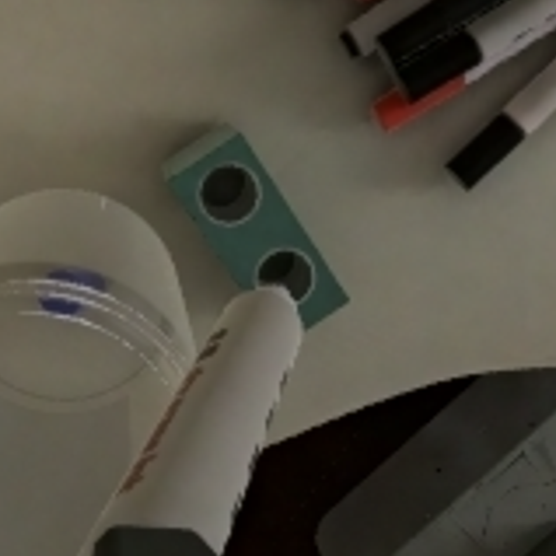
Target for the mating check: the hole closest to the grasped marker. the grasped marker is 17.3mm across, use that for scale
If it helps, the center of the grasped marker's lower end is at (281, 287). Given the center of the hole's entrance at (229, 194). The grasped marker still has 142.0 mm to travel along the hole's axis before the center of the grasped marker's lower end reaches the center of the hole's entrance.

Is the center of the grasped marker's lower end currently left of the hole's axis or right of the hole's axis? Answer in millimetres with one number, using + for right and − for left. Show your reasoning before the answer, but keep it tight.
Leading end at (281, 287), hole at (229, 194)
Gap along the axis ≈ 142.0 mm
Pushed straight in, it lands at (219, 196)
Its miss has a component of 10.2 px left
Scale that way ≈ 2.64 px/mm
Offset = 10.2 / 2.64 = 3.9 mm
So: -3.9

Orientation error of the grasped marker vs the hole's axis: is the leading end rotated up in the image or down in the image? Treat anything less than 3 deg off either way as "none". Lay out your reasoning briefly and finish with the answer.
Leading end at (281, 287)
50 mm back along its center line: (234, 385)
If it were straight, that would be at (327, 354)
The difference has a component of 33.0 px down in the image
At about 5.24 px/mm, that's 33.0 / 5.24 = 6.3 mm
Its rear end leans asin(6.3 / 50) = 7° that way, so its leading end points up in the image
So: up

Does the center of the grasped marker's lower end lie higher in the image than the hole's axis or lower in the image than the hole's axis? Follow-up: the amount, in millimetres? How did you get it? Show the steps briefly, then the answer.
Leading end at (281, 287), hole at (229, 194)
Gap along the axis ≈ 142.0 mm
Pushed straight in, it lands at (219, 196)
Its miss has a component of 1.9 px down in the image
Scale that way ≈ 2.63 px/mm
Offset = 1.9 / 2.63 = 0.7 mm
So: lower, 0.7 mm

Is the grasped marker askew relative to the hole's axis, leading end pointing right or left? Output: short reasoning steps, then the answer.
Leading end at (281, 287)
50 mm back along its center line: (234, 385)
If it were straight, that would be at (327, 354)
The difference has a component of 90.4 px left
At about 5.44 px/mm, that's 90.4 / 5.44 = 16.6 mm
Its rear end leans asin(16.6 / 50) = 19° that way, so its leading end points right
So: right

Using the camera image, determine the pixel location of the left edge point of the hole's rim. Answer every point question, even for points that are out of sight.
(200, 194)

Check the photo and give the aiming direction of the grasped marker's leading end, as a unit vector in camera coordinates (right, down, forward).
[0.21, -0.33, 0.92]
